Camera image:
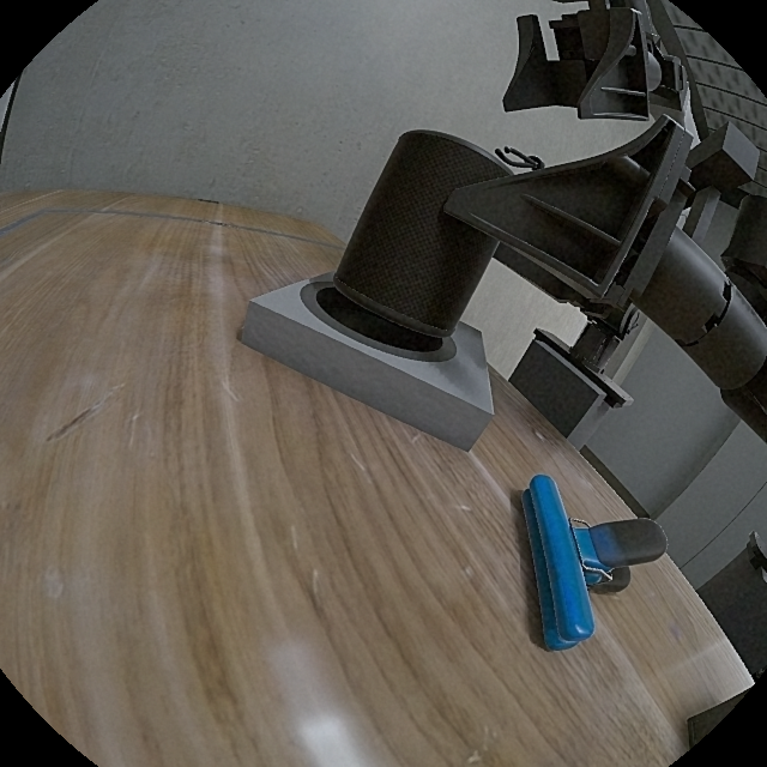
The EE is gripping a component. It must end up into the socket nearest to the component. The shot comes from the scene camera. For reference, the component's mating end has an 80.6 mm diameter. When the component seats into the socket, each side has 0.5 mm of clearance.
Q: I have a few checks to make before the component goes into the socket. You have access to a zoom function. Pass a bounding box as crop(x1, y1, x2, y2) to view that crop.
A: crop(200, 20, 640, 460)
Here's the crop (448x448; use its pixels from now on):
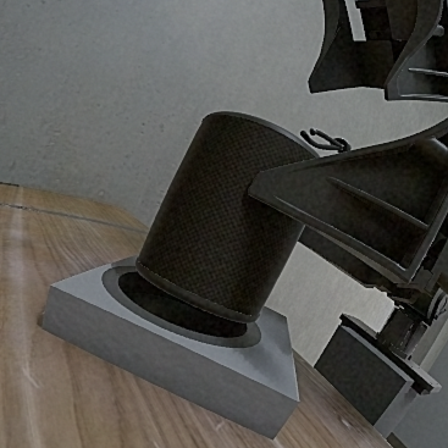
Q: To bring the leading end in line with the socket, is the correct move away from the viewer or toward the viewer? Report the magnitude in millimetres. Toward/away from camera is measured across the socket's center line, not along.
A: Hard to tell from this view: probably between 12.0 mm toward and 2.0 mm toward. I'd look again from closer, or from another side.
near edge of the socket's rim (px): (173, 324)
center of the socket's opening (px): (184, 300)
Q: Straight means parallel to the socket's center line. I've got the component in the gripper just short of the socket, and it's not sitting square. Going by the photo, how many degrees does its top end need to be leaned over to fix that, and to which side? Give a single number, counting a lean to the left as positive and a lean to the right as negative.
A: 2°
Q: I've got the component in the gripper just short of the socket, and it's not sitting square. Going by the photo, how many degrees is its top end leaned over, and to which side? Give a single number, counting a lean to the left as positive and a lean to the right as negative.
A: -2°
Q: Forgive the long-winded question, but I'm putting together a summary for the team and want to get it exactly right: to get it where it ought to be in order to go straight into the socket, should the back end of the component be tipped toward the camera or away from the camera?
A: Toward
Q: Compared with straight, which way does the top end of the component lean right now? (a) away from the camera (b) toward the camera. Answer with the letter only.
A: a
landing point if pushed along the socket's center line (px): (192, 300)
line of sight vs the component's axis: 80 degrees
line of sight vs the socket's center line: 72 degrees
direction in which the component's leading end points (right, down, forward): [-0.41, 0.83, 0.38]
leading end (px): (195, 293)
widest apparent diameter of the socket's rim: 138 px
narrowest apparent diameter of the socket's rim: 44 px
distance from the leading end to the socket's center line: 7.4 mm
